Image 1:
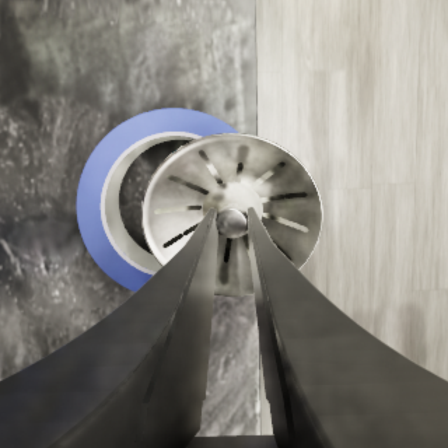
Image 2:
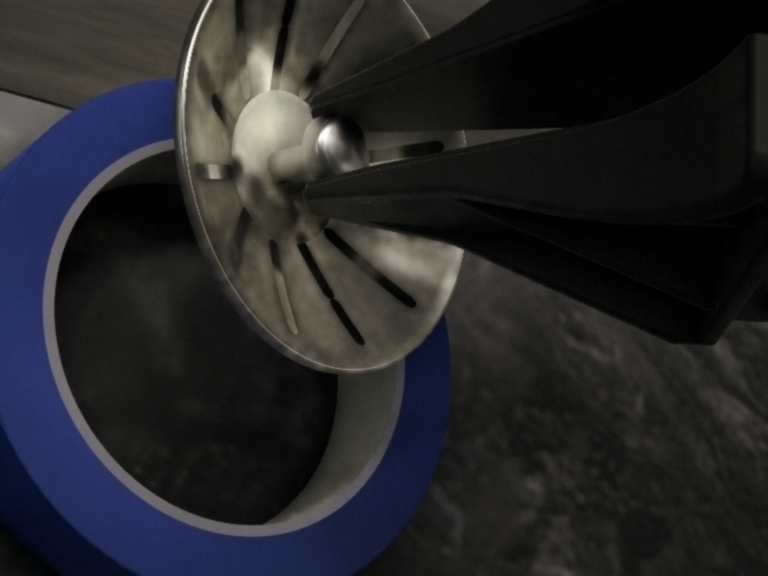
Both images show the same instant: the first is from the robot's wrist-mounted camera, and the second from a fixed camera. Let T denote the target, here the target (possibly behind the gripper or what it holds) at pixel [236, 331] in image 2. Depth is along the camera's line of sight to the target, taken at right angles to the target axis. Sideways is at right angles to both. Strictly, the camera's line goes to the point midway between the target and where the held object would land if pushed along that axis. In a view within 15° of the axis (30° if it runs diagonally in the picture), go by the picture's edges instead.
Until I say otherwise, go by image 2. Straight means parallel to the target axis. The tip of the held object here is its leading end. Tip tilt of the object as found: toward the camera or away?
As found, the tip is tilted 10° toward the camera.
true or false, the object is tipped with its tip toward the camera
true
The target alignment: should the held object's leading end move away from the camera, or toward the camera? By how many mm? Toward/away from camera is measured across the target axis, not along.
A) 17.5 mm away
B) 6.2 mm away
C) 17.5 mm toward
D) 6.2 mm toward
C
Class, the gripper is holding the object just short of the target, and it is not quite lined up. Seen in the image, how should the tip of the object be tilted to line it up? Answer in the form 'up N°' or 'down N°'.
down 14°
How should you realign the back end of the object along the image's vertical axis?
Tilt it up
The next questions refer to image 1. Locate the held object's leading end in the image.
(232, 208)
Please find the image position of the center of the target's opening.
(176, 206)
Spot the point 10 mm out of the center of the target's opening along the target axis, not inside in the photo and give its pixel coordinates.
(174, 209)
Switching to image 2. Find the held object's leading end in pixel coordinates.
(277, 169)
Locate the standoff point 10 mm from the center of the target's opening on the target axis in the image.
(262, 318)
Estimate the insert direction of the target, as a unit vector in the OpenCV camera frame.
[-0.57, 0.26, 0.78]
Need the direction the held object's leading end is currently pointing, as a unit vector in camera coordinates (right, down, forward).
[-0.77, 0.11, 0.62]
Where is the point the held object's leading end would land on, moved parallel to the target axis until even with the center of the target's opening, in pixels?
(242, 190)
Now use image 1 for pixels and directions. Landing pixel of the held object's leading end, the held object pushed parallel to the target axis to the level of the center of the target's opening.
(230, 204)
